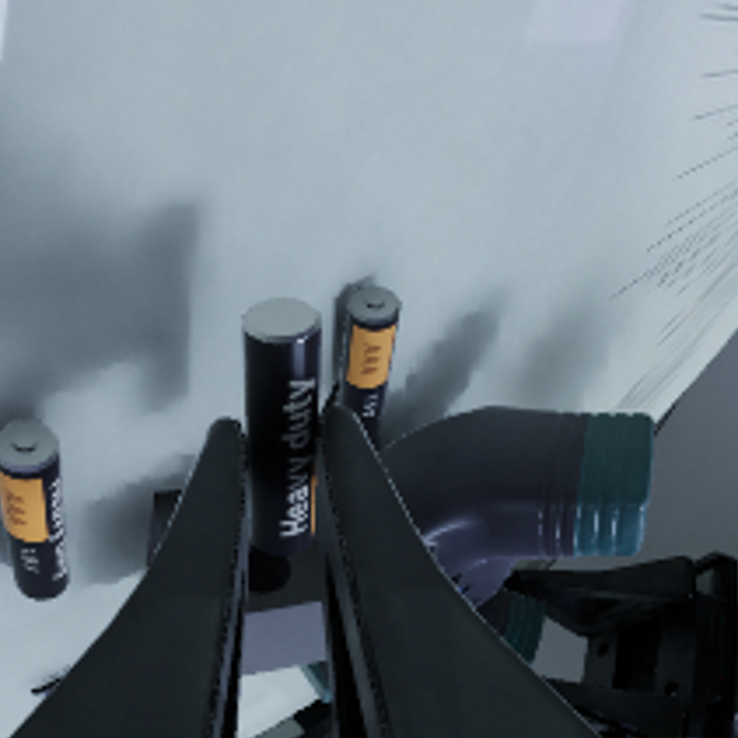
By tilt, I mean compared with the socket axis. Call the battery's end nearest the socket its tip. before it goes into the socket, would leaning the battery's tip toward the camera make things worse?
yes

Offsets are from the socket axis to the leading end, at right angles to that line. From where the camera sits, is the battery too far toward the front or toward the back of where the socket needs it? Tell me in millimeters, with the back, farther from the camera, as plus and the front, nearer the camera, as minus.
-5 mm

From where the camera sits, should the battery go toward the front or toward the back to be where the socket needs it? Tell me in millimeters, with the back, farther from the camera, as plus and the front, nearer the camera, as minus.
+5 mm

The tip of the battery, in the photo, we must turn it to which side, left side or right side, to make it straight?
left
